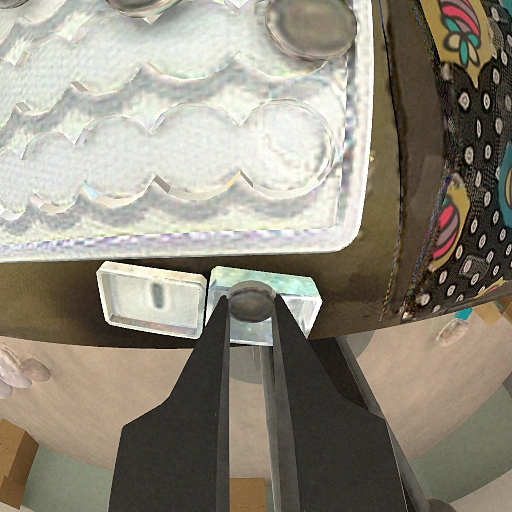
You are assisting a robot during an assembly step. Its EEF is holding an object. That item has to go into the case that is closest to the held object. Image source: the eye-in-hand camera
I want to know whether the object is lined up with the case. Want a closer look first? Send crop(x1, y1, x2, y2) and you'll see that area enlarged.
crop(130, 130, 370, 370)
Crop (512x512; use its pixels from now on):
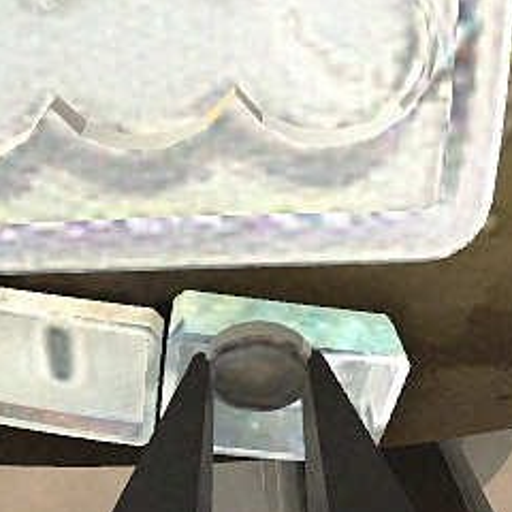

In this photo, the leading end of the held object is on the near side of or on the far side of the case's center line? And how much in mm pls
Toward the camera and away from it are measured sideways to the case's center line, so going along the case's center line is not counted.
near side, 8.4 mm

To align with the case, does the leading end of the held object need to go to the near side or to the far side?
far side

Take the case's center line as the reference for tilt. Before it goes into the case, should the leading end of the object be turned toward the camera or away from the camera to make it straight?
away
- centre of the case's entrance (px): [280, 406]
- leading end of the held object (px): [257, 356]
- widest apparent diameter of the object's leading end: 109 px
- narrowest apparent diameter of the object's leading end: 77 px
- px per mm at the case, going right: 8.7
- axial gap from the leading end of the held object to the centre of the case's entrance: 1.2 mm
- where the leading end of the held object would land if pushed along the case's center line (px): [257, 350]
